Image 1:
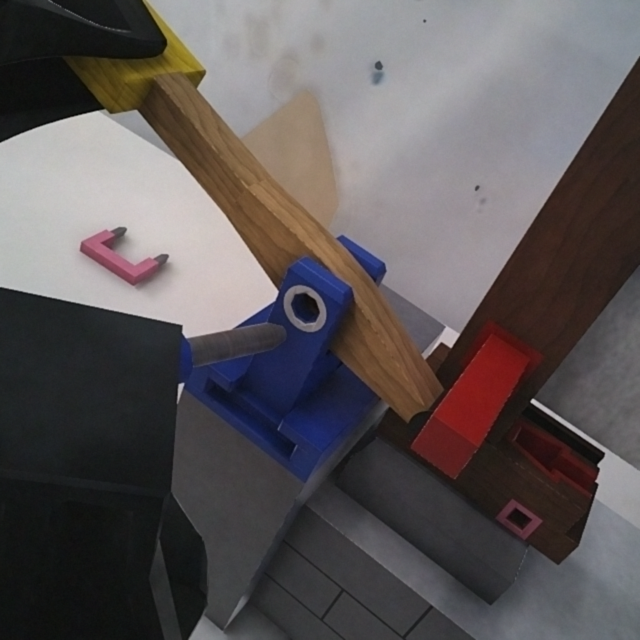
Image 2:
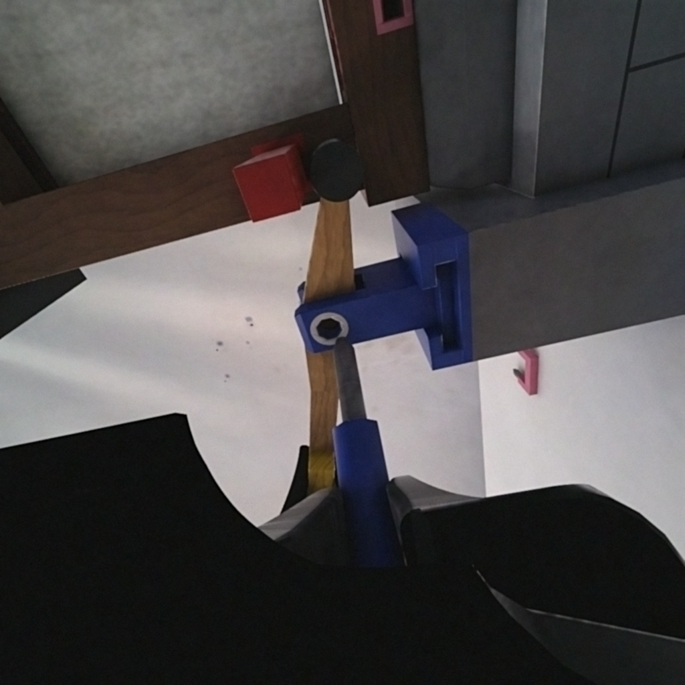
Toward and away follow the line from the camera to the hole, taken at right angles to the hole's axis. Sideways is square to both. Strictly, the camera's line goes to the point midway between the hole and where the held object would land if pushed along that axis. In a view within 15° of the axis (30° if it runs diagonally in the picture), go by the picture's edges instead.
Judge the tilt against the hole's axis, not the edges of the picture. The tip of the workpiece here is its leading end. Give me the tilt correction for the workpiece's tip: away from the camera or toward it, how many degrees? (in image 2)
Away from the camera, 21°
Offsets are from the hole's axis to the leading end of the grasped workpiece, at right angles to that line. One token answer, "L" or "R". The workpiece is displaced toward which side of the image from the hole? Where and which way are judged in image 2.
R
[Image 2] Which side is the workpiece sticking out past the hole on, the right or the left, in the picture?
right
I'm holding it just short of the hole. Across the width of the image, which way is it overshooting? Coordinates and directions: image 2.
To the right.
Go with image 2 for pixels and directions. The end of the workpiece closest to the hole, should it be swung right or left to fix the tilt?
It should be swung right.
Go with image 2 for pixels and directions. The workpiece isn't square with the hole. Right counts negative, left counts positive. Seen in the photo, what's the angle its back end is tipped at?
-2°
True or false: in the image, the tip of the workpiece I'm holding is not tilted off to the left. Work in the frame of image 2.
False
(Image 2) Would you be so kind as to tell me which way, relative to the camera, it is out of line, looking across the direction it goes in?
Toward the camera
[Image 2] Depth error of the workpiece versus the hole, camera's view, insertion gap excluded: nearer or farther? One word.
nearer
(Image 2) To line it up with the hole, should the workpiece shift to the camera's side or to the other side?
the other side
